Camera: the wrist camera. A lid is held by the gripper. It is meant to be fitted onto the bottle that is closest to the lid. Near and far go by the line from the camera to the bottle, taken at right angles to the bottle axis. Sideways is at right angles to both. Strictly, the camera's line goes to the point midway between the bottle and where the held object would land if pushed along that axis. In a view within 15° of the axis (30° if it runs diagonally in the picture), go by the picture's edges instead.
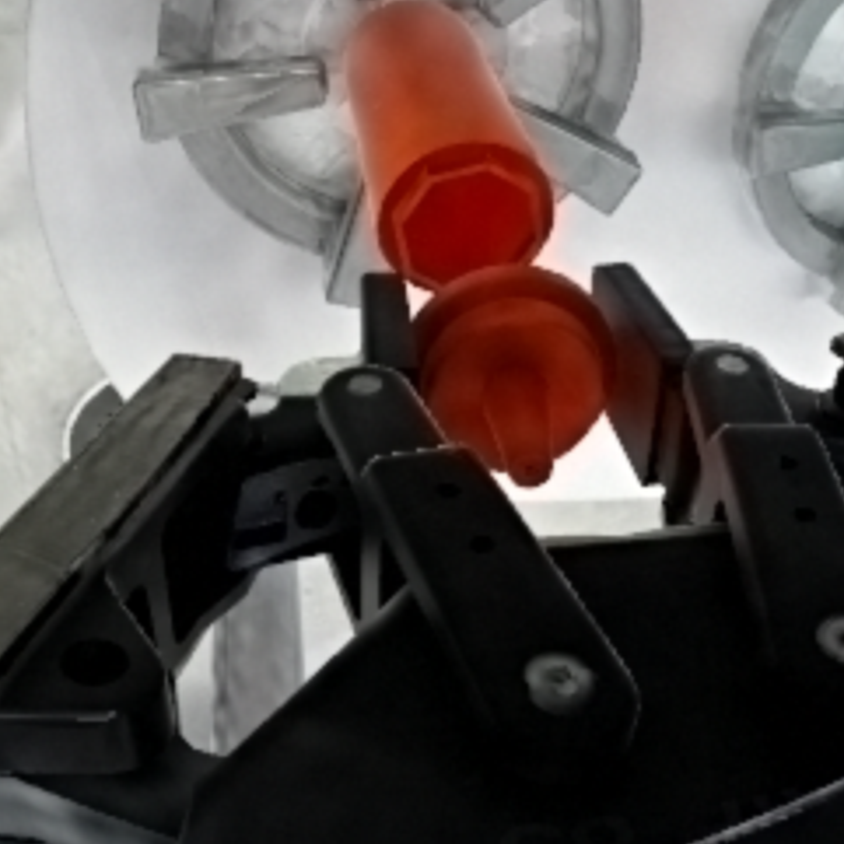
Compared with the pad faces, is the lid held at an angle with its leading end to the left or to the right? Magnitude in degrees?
Right, 1 deg
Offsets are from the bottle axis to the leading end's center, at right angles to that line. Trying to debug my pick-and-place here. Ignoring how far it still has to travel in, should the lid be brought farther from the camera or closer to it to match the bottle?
Closer
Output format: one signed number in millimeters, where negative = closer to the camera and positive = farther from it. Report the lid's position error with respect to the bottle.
4
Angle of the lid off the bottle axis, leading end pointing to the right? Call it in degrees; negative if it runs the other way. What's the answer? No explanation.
0
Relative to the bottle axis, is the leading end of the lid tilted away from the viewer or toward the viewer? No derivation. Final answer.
Away
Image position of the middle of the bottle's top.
(471, 232)
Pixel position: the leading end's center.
(506, 362)
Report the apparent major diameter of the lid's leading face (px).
216 px
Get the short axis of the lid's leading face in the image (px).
187 px
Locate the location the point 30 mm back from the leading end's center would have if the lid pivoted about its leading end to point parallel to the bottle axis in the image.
(550, 495)
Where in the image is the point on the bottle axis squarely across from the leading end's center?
(511, 341)
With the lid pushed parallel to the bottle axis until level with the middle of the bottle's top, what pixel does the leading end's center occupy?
(467, 252)
